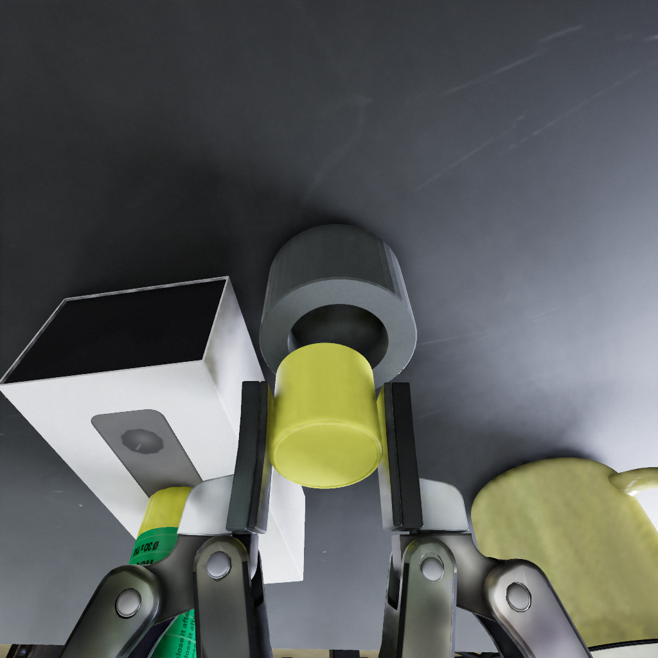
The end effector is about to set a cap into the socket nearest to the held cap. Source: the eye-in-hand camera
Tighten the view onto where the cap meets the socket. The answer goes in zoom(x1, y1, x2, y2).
zoom(210, 230, 500, 520)
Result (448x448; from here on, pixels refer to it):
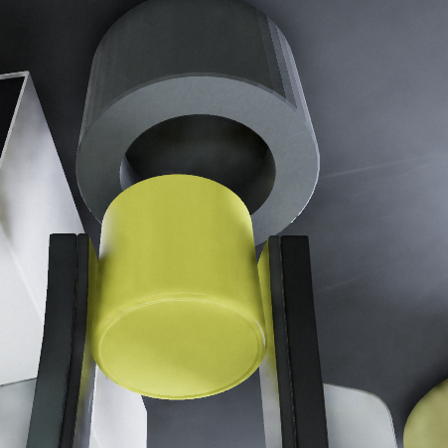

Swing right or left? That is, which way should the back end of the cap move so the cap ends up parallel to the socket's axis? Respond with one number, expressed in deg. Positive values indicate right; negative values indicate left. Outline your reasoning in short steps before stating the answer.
Leading end at [177, 231]
20 mm back along its center line: [178, 310]
If it were straight, that would be at [178, 311]
The difference has a component of 0.6 px right
At about 5.57 px/mm, that's 0.6 / 5.57 = 0.1 mm
Its back end leans asin(0.1 / 20) = 0° that way
So: 0

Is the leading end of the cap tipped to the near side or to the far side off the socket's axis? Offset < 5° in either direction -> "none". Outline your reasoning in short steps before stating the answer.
Leading end at [177, 231]
20 mm back along its center line: [178, 310]
If it were straight, that would be at [178, 311]
The difference has a component of 1.5 px to the near side
At about 3.51 px/mm, that's 1.5 / 3.51 = 0.4 mm
Its back end leans asin(0.4 / 20) = 1° that way, so its leading end points to the far side
So: none

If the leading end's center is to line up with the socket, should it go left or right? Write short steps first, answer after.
Leading end at [177, 231], socket at [197, 177]
Gap along the axis ≈ 6.8 mm
Pushed straight in, it lands at [176, 207]
Its miss has a component of 22.2 px left
Scale that way ≈ 4.84 px/mm
Offset = 22.2 / 4.84 = 4.6 mm
So: right

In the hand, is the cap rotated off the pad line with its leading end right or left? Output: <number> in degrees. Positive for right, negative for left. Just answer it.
-1

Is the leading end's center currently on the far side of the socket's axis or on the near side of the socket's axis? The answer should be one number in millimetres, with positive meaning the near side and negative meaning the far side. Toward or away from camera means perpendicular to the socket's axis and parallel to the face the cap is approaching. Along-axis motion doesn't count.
-8.3

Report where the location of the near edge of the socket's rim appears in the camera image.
[196, 114]

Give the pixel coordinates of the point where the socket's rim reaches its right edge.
[275, 175]

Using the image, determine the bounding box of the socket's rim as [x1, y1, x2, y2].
[120, 114, 275, 231]

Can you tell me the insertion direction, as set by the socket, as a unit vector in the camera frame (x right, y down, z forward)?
[-0.02, -0.63, 0.78]

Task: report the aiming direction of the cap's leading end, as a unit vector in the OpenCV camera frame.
[-0.02, -0.61, 0.79]

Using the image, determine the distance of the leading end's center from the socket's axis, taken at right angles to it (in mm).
9.5 mm
